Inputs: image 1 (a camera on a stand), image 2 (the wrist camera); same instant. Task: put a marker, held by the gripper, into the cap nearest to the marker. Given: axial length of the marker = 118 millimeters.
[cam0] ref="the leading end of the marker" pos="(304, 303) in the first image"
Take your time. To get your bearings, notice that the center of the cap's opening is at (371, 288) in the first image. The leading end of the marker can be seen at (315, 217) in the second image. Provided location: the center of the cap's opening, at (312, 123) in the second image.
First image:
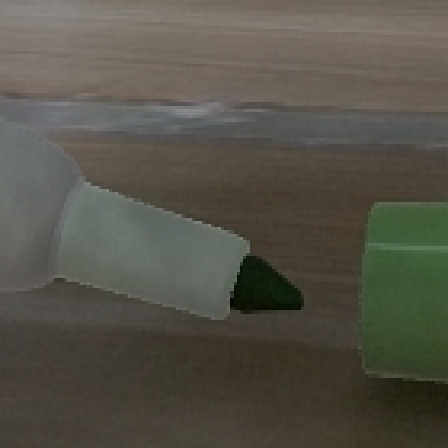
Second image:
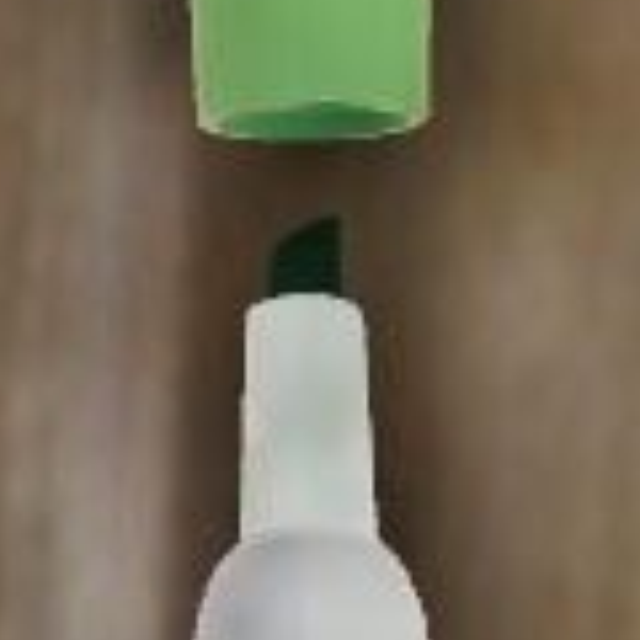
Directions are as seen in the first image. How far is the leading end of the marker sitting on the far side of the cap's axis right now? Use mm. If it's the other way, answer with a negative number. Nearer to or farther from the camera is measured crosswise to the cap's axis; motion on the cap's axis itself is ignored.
1

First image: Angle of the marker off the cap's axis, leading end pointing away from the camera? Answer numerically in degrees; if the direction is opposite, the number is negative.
4.3

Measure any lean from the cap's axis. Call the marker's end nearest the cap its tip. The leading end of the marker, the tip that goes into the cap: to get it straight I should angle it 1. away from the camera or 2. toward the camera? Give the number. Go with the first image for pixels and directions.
2

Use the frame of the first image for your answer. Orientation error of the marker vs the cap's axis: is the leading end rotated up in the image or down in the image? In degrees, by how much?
down, 13.7°

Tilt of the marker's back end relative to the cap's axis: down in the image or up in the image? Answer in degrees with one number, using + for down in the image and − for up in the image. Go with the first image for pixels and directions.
-13.7

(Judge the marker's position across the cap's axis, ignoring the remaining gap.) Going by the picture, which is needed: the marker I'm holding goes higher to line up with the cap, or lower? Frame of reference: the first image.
higher

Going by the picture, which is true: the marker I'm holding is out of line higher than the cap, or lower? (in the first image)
lower

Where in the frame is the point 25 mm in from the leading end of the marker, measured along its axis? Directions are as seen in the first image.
(48, 224)

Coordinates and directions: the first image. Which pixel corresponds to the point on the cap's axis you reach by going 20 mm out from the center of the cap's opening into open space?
(155, 276)

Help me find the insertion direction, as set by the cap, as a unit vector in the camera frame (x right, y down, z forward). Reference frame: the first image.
[0.97, 0.06, -0.25]

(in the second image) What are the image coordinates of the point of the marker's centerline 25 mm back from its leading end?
(322, 573)

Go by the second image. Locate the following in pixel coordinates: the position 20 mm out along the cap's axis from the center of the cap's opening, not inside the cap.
(320, 422)

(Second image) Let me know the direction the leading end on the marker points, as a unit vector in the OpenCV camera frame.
[-0.02, -0.99, 0.10]

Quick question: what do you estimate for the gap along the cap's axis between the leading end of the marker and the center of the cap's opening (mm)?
6 mm

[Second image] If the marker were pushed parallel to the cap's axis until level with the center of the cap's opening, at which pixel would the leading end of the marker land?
(313, 127)

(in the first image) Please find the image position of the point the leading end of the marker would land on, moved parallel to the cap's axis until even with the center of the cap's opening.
(370, 306)
